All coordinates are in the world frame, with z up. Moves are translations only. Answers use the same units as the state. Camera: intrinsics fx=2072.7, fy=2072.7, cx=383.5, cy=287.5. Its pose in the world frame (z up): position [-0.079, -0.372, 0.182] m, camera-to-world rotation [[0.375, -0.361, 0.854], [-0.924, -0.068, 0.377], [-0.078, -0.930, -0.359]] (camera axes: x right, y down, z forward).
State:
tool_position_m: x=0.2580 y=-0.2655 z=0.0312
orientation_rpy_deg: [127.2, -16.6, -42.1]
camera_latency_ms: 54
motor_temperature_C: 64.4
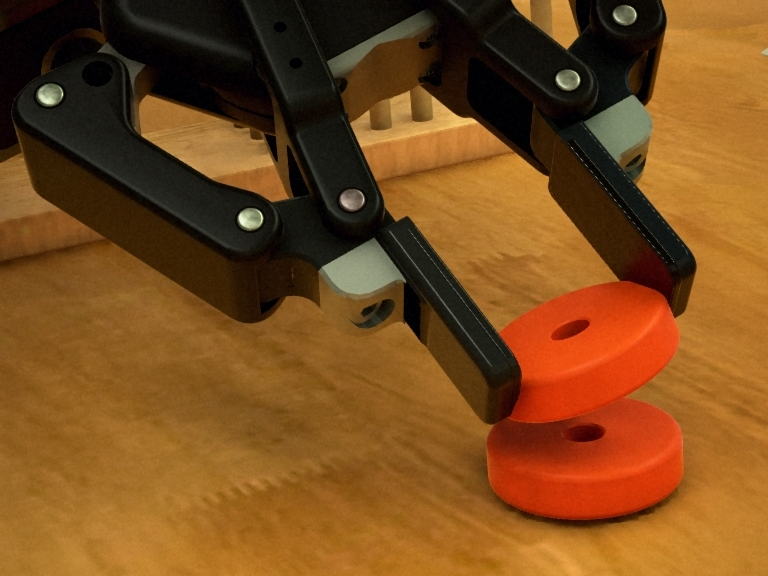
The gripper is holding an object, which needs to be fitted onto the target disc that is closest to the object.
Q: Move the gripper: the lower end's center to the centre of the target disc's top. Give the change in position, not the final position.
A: x=0.0009 y=0.0017 z=-0.0132
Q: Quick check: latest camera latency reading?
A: 54 ms
